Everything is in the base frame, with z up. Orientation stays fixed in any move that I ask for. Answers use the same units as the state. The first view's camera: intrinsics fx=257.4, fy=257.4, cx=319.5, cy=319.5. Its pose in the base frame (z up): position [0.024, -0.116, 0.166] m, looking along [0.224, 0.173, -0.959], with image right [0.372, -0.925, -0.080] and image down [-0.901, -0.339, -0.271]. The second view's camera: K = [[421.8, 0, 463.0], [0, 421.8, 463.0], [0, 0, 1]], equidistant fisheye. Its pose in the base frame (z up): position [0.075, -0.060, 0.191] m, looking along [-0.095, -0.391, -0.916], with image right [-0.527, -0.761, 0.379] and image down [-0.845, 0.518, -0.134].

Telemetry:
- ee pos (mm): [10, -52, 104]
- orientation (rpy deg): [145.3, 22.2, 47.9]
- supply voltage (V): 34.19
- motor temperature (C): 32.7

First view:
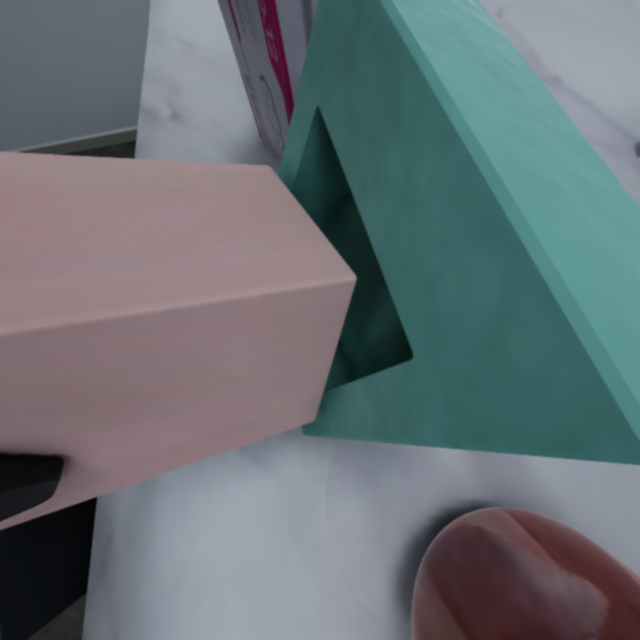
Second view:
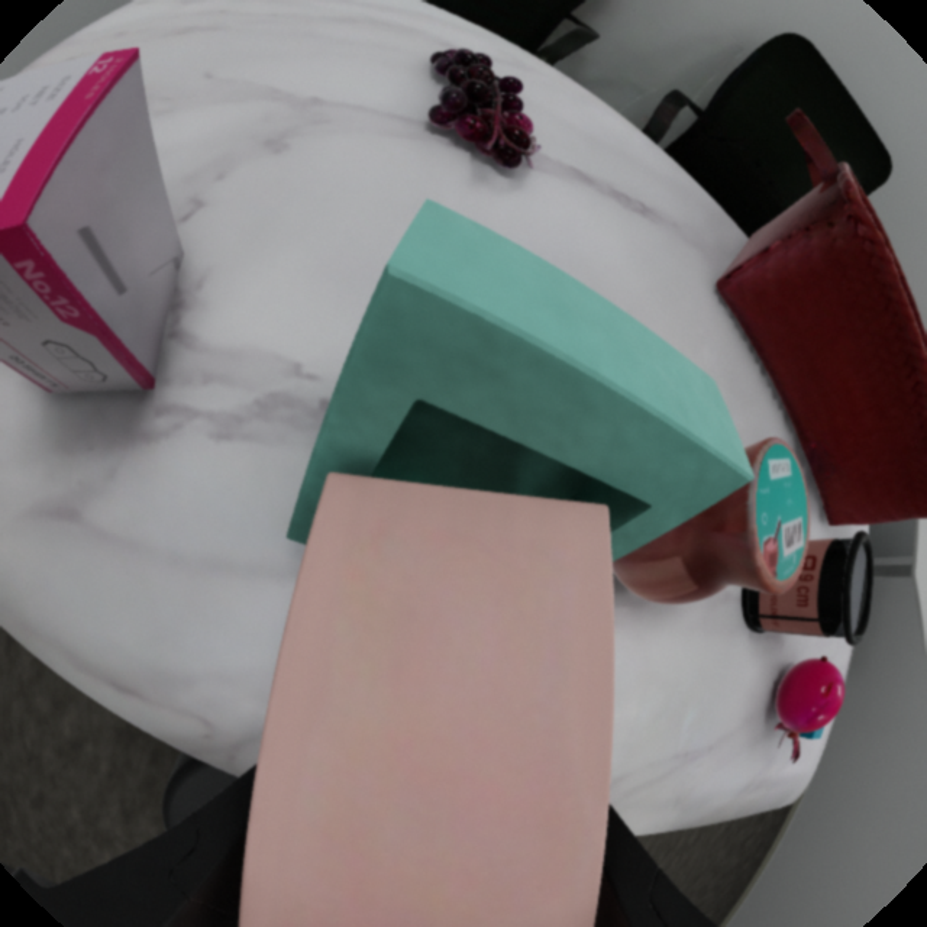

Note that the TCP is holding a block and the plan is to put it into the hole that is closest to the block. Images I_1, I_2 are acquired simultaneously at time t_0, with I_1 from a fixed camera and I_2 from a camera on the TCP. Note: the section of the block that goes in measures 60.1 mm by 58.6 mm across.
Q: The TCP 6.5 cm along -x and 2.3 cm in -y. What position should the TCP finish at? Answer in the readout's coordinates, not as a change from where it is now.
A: [-55, -75, 104]

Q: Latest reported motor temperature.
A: 32.7 C

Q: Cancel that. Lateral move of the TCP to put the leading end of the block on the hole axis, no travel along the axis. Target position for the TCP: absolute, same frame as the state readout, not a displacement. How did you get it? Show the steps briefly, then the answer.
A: Now at [10, -52, 104]
Move by [2, -4, 8]
x: 10 + 2 = 12
y: -52 - 4 = -56
z: 104 + 8 = 112
Answer: [12, -56, 112]
